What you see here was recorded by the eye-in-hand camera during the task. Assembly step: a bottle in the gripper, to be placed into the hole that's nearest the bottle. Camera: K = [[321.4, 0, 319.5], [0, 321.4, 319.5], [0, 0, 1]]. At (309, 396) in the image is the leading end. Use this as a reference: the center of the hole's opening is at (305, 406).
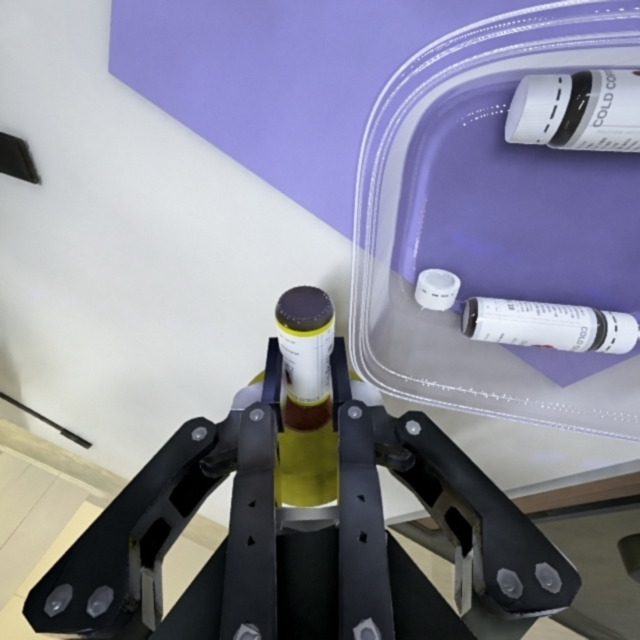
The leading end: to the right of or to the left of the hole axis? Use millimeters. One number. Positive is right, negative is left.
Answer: 2.4
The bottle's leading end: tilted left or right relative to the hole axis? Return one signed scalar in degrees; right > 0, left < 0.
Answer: 0
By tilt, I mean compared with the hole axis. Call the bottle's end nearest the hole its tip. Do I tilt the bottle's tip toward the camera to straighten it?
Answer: Yes.
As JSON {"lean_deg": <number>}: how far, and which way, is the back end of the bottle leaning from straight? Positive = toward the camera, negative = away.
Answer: {"lean_deg": 6}
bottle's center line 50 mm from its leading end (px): (306, 336)
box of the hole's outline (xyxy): [278, 384, 332, 430]
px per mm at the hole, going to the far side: 1.5
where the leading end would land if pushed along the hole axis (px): (309, 402)
